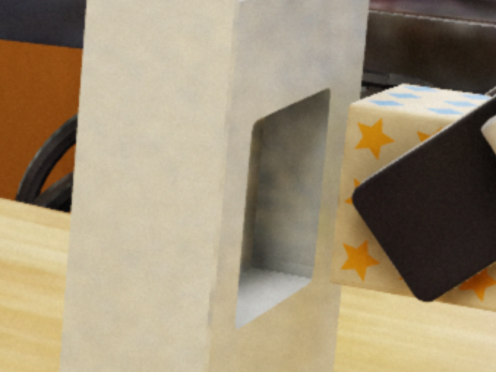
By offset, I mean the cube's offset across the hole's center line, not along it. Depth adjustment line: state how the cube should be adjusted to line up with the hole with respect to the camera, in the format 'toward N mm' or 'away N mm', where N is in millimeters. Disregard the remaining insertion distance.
toward 18.5 mm
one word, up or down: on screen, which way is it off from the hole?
up
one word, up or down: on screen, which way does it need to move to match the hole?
down
